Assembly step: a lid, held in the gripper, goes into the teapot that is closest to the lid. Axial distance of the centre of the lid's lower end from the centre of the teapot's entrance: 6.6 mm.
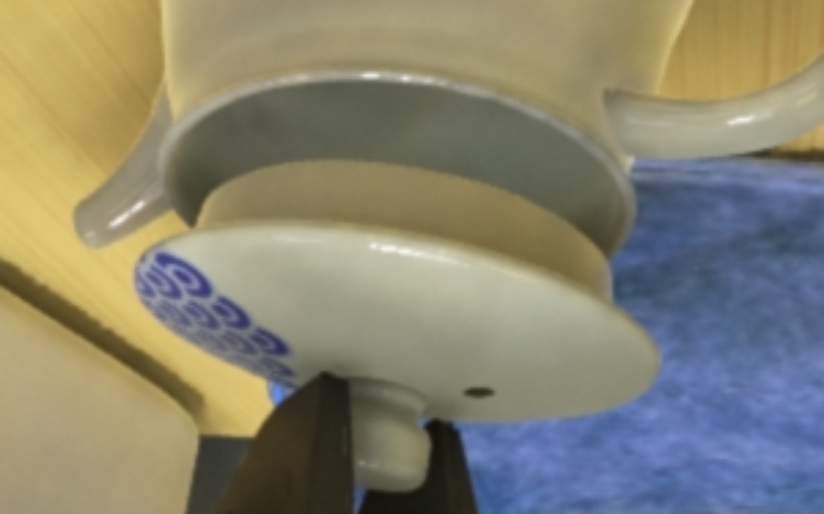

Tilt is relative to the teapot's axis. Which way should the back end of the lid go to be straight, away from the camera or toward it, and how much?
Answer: Toward the camera, 4 degrees.

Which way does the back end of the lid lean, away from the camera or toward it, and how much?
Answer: Away from the camera, 4 degrees.

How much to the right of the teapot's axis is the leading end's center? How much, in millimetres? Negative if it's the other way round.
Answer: +2.0

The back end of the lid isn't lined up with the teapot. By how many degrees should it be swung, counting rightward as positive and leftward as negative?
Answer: +3°

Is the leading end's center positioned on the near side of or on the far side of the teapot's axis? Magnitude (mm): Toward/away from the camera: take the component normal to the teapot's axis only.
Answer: Near side, 2.1 mm
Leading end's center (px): (402, 251)
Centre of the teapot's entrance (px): (391, 210)
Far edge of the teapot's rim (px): (383, 299)
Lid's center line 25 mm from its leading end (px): (369, 452)
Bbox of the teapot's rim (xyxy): [172, 84, 617, 302]
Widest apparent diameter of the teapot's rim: 447 px
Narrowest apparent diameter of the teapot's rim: 212 px
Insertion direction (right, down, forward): [0.12, -0.83, 0.54]
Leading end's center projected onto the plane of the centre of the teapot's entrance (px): (407, 205)
